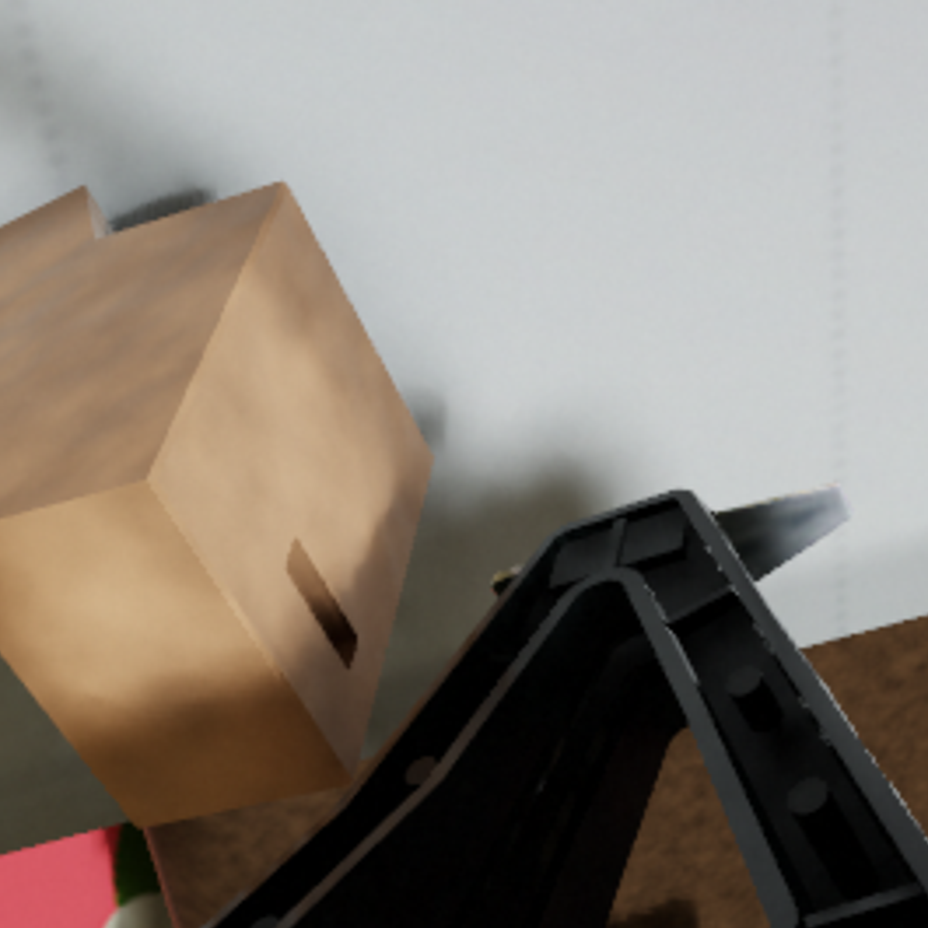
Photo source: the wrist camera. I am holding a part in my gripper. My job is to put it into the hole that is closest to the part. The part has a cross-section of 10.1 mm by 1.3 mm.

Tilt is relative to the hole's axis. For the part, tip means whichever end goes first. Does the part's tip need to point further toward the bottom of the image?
No
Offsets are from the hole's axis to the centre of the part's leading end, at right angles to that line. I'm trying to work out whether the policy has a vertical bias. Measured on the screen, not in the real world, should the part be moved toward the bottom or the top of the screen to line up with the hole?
Top
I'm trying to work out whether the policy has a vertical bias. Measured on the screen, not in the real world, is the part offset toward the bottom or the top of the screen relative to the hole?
Bottom
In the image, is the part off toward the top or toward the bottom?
Bottom
